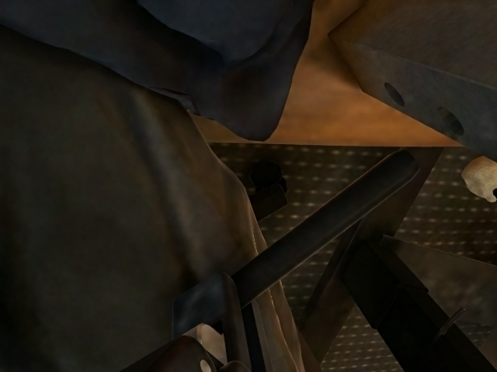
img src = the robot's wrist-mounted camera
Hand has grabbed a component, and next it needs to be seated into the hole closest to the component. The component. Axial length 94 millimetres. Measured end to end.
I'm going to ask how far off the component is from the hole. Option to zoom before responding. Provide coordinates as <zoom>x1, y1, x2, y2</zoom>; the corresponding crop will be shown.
<zoom>287, 20, 497, 230</zoom>
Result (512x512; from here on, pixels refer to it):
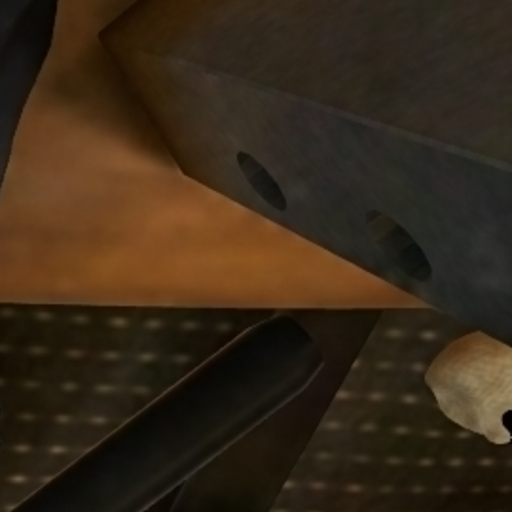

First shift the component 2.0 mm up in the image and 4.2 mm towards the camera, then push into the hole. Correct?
Not yet. That move goes the wrong way. Swing the component's rear end 4 degrees away from the camera, pivoting on its leading end. Shift the component 2.0 mm up in the image and 4.2 mm away from the camera. Then slide it straight in.

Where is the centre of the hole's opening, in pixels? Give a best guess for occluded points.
(398, 246)

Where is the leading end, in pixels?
(300, 339)

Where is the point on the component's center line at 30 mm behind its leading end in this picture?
(122, 475)

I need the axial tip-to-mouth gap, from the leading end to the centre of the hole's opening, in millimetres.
18.9 mm

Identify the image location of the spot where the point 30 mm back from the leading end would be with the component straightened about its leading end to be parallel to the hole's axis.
(121, 475)
